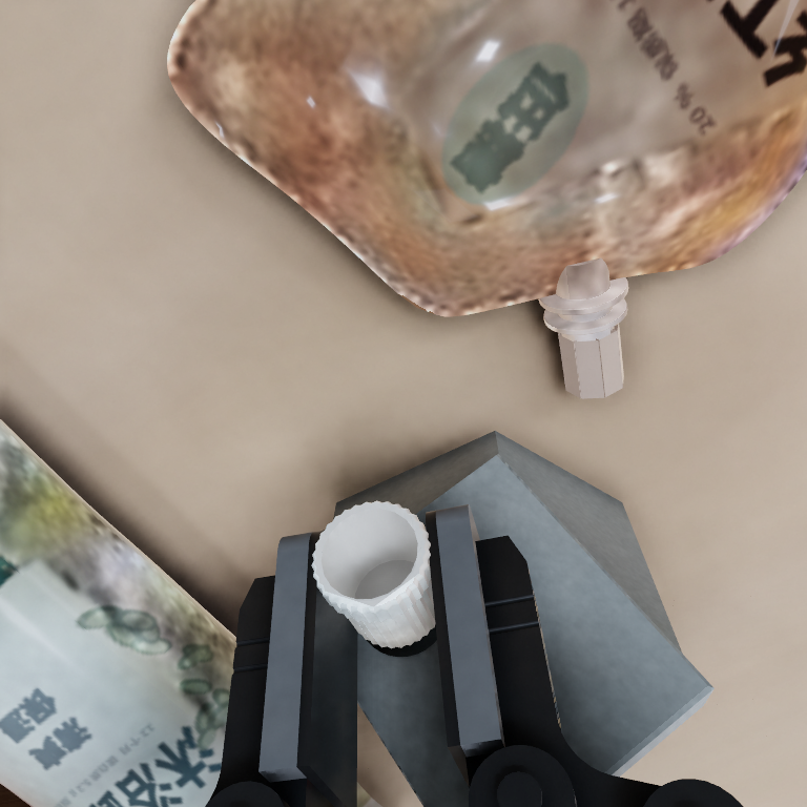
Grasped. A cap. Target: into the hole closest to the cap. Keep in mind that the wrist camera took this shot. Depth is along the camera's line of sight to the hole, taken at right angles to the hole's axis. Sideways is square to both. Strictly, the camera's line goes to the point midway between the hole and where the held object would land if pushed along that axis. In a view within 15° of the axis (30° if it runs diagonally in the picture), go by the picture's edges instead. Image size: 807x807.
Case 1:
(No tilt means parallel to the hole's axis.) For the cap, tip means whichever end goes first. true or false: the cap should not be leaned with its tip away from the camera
false
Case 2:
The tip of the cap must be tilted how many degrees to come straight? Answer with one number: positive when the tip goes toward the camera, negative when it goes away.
-7°
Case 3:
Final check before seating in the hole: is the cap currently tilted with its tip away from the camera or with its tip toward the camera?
It is tilted with its tip 7° toward the camera.
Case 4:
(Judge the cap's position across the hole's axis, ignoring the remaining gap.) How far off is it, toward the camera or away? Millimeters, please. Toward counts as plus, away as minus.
+4.6 mm
